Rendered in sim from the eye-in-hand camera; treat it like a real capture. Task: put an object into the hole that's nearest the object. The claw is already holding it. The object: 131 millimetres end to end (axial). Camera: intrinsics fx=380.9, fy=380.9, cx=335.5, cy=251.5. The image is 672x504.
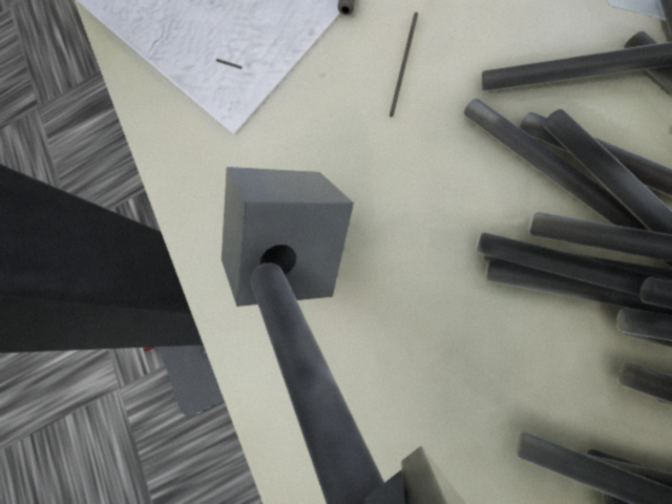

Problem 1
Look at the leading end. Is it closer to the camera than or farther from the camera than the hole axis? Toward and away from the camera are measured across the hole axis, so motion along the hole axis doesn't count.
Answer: Closer
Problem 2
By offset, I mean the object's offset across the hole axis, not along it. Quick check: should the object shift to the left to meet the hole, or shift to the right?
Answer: It should shift to the right.
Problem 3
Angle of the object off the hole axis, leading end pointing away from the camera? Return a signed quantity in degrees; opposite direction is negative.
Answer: 1
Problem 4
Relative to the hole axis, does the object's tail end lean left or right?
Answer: Left
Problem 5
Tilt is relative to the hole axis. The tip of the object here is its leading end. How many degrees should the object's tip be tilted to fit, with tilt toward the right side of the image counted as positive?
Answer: -2°
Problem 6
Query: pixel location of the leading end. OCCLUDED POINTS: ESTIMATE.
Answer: (266, 274)
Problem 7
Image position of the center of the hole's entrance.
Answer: (278, 261)
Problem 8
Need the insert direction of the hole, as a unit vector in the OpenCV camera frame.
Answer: [-0.40, -0.50, 0.77]
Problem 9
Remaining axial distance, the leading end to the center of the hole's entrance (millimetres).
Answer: 7.6 mm
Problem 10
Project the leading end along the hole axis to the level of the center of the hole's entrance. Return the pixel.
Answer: (260, 263)
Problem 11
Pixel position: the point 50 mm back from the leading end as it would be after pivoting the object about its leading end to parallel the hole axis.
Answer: (322, 393)
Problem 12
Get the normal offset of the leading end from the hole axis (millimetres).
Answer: 6.5 mm
